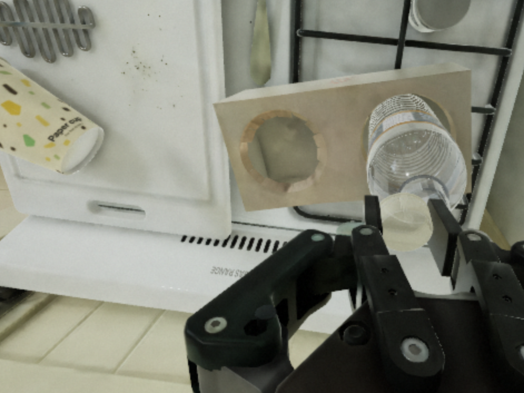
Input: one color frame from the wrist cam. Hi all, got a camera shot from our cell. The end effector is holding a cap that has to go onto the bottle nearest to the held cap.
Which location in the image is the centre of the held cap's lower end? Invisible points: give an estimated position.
(401, 215)
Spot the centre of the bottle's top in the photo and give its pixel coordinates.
(425, 208)
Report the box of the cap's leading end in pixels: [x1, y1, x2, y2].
[374, 192, 429, 236]
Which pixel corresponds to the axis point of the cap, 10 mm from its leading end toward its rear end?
(404, 227)
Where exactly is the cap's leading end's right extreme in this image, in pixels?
(429, 209)
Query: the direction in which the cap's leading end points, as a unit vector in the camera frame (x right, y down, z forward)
[0.04, -0.49, 0.87]
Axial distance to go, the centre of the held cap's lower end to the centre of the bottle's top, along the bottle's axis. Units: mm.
3.7 mm
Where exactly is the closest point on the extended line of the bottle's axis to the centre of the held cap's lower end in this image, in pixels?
(426, 211)
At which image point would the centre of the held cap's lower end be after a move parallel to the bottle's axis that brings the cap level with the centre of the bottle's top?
(401, 211)
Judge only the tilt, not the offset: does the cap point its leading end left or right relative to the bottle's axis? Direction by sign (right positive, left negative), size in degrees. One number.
-1
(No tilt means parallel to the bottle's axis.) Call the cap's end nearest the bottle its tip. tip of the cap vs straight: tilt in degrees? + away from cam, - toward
-8°
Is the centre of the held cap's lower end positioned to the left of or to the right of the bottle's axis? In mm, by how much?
Left, 12.3 mm
